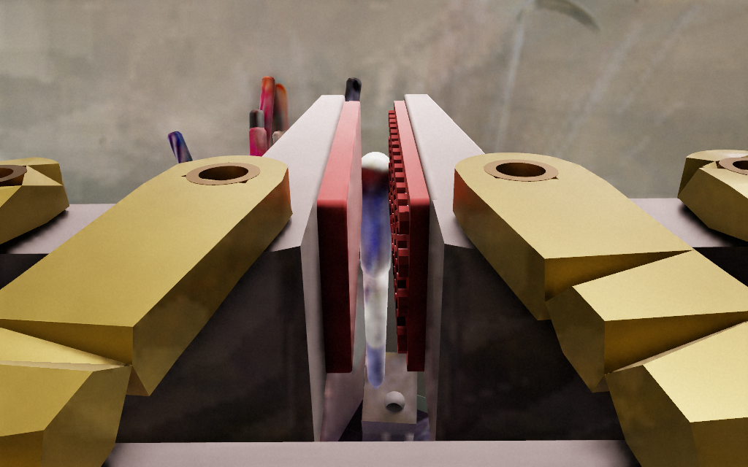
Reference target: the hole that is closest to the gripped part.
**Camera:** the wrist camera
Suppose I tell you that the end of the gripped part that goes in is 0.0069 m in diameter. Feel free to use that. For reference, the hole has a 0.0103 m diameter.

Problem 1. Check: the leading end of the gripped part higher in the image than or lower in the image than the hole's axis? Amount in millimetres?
Lower, 2 mm
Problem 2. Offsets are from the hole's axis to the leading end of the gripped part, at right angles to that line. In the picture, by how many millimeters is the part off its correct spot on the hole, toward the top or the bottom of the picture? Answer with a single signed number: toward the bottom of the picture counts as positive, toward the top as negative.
+2 mm
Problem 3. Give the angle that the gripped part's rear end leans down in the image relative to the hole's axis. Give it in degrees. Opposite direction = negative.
-1
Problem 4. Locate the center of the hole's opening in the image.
x=394, y=402
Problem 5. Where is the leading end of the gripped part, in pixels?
x=376, y=387
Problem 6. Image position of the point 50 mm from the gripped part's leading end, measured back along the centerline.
x=375, y=345
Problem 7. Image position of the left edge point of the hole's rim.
x=383, y=402
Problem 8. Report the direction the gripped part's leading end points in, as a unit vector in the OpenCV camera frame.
[0.00, 0.54, 0.84]
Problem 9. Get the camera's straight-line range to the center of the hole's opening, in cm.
27.7 cm
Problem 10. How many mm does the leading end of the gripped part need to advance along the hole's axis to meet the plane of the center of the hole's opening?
Unclear from nearly end-on: probably 21 to 49 mm. A look from the side would settle it.
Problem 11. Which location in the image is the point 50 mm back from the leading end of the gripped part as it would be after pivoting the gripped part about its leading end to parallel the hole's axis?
x=374, y=347
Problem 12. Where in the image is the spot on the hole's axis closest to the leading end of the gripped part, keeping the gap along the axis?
x=396, y=383
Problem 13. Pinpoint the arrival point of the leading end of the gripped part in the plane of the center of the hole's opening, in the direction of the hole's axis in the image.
x=376, y=405
